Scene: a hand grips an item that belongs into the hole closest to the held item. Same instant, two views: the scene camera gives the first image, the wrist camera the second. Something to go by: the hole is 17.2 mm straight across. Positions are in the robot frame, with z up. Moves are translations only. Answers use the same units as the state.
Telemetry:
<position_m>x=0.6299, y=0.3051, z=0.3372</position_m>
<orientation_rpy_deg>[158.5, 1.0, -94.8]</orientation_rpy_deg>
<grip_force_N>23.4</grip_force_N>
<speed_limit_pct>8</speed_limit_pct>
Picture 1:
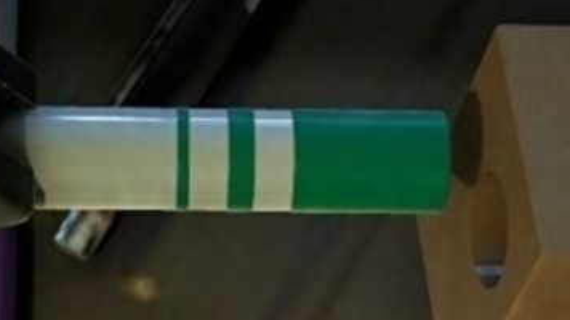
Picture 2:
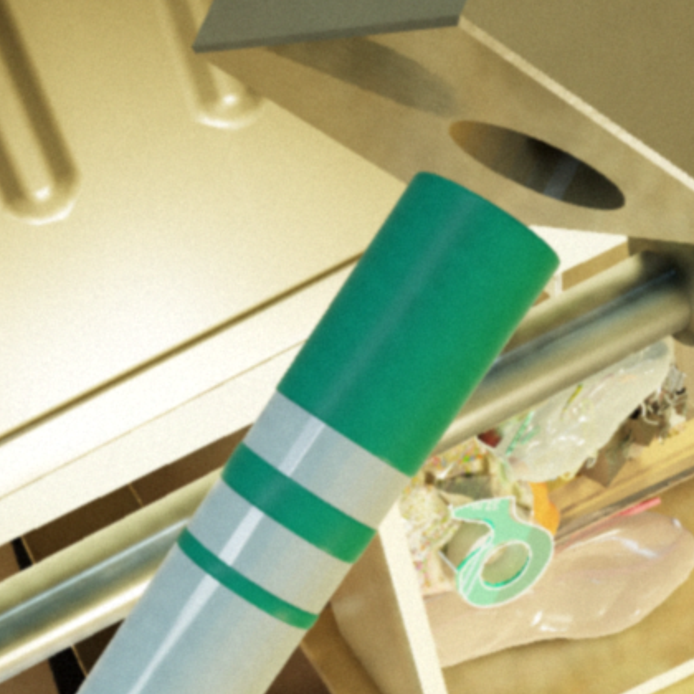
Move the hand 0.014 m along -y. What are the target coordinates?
x=0.6299, y=0.2911, z=0.3372
